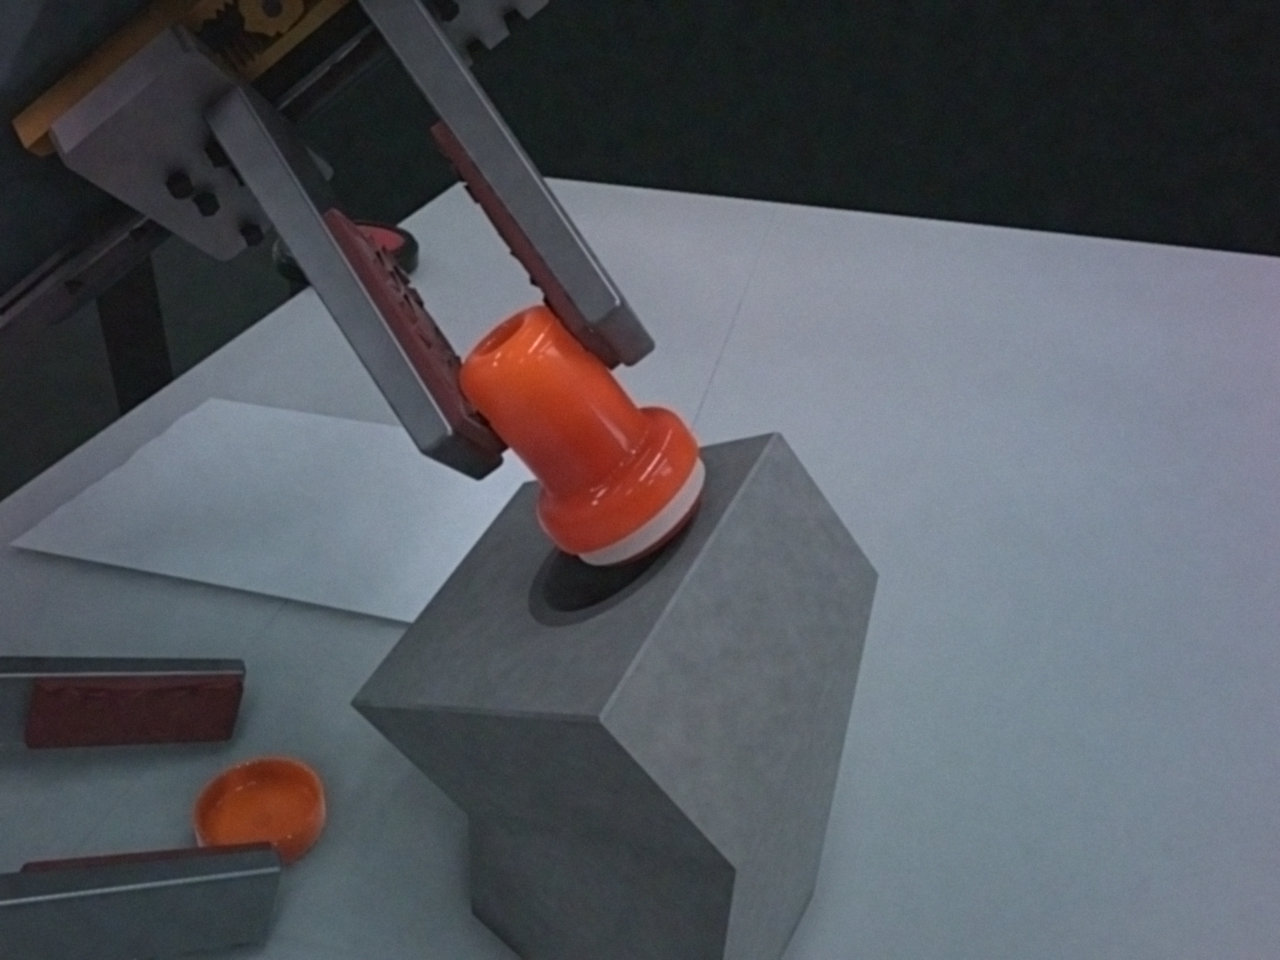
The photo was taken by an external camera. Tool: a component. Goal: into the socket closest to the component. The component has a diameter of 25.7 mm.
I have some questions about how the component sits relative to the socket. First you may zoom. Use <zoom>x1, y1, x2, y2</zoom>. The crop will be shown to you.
<zoom>350, 280, 750, 680</zoom>
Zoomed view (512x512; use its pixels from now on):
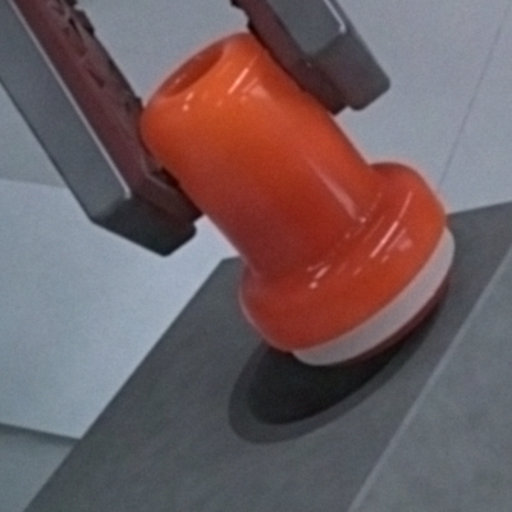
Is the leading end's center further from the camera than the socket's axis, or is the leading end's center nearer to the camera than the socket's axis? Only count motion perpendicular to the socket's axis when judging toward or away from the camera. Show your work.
Leading end at [380, 303], socket at [335, 341]
Gap along the axis ≈ 3.0 mm
Pushed straight in, it lands at [395, 321]
Its miss has a component of 21.4 px nearer to the camera
Scale that way ≈ 3.65 px/mm
Offset = 21.4 / 3.65 = 5.9 mm
Answer: nearer
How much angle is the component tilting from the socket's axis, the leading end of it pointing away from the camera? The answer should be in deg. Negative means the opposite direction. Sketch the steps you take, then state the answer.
Leading end at [380, 303]
30 mm back along its center line: [223, 110]
If it were straight, that would be at [225, 108]
The difference has a component of 0.2 px nearer to the camera
At about 2.43 px/mm, that's 0.2 / 2.43 = 0.1 mm
Its back end leans asin(0.1 / 30) = 0° that way
Answer: 0
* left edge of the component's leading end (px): [308, 363]
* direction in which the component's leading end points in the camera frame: [0.57, 0.71, 0.41]
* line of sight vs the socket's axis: 64°
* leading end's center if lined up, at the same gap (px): [321, 324]
